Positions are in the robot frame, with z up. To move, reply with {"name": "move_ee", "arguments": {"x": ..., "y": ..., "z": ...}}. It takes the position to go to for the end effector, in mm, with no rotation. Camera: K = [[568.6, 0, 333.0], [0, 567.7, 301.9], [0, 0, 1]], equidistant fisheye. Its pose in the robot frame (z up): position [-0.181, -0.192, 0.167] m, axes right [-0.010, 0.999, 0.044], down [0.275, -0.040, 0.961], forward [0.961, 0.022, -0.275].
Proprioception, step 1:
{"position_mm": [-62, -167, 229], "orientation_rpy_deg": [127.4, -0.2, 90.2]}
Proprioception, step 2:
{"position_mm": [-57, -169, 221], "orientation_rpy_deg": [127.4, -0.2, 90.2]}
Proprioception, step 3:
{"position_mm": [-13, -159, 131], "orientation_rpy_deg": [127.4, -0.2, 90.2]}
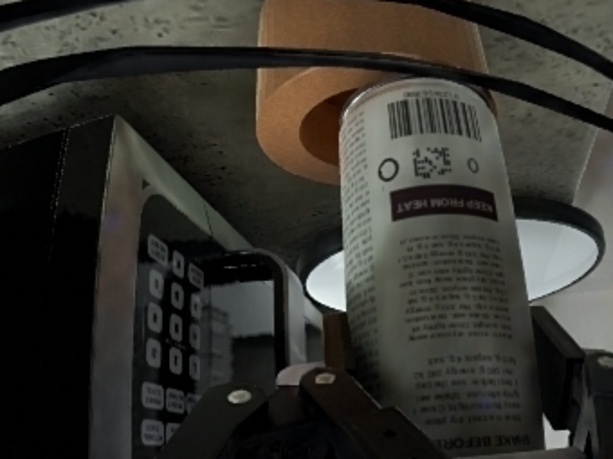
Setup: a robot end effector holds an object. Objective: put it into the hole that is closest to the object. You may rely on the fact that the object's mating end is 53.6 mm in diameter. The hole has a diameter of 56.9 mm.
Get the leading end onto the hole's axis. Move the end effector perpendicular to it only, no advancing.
{"name": "move_ee", "arguments": {"x": -1, "y": -171, "z": 131}}
